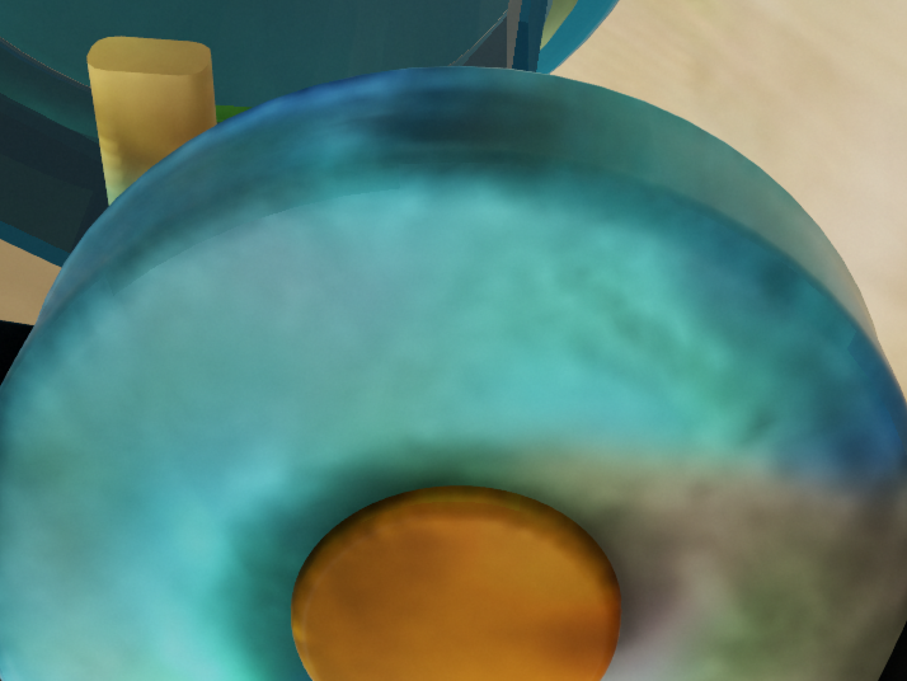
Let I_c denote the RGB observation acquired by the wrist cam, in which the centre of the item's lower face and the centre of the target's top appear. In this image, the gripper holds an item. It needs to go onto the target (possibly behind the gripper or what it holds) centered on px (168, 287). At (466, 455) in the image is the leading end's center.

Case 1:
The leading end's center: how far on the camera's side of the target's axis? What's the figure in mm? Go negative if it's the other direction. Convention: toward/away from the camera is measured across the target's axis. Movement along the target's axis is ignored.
-0.4
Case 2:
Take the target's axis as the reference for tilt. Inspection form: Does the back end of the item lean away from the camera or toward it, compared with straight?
The back end leans 13° toward the camera.
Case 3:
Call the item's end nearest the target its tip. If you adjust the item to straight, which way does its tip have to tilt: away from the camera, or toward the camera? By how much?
Toward the camera, 13 degrees
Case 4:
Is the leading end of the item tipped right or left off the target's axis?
right
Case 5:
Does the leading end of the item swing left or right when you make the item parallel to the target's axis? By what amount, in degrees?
left, 2 degrees
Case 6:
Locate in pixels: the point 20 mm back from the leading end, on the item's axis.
(461, 634)
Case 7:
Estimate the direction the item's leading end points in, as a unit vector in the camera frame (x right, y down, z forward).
[-0.09, -0.44, 0.89]
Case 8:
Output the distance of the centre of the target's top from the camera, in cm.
12.4 cm
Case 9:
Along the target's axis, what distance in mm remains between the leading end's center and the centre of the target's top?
14.4 mm
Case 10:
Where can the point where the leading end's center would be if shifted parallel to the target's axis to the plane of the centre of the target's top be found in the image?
(471, 330)
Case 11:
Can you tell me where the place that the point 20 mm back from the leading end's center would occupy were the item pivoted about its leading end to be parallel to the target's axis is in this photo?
(458, 677)
